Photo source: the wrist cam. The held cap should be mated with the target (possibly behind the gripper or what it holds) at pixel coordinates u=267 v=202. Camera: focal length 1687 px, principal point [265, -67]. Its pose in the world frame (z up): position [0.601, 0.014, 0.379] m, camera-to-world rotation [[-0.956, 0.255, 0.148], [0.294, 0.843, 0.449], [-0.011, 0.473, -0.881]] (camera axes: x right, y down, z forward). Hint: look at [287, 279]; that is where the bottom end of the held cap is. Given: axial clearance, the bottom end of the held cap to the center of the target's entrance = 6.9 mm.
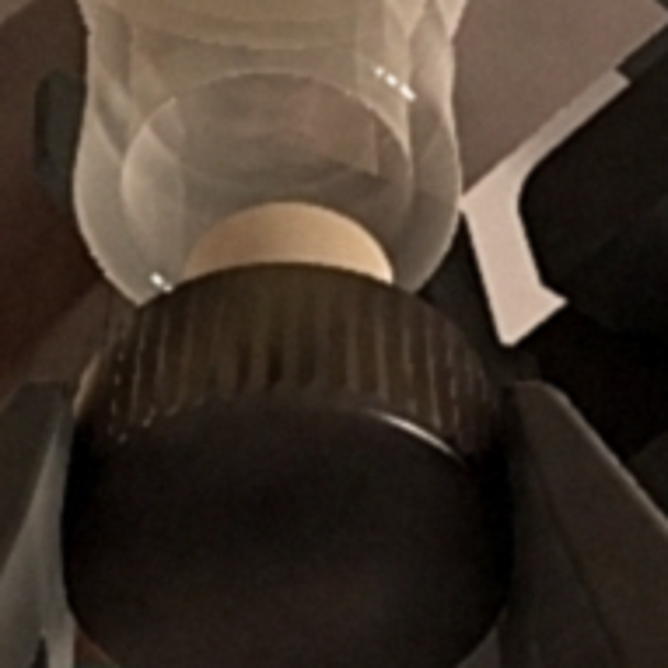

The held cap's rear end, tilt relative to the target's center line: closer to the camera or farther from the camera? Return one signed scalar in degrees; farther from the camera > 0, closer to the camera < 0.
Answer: -1
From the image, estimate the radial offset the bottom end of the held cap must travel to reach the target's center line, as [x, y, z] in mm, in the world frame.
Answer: [1.0, -2.2, 0.0]
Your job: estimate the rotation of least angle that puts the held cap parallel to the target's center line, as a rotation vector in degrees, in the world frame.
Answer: [-1, 0, 0]
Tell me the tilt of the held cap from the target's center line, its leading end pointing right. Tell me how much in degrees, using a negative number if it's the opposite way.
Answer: 0
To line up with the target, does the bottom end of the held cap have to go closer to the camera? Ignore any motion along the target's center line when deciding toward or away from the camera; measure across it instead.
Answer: Yes
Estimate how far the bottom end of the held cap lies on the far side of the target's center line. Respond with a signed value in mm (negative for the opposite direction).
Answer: 1.8
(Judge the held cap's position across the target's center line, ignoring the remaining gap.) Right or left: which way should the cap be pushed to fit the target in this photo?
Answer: It should be pushed to the left.
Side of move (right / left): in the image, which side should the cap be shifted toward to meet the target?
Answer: Left
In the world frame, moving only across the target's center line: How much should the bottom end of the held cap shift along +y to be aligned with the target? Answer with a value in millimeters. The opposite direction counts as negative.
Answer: -2.2
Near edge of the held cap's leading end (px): [288, 194]
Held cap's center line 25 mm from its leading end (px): [286, 544]
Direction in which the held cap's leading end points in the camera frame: [0.01, -0.46, 0.89]
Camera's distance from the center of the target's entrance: 13.2 cm
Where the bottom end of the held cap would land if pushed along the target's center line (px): [287, 220]
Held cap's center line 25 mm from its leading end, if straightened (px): [287, 547]
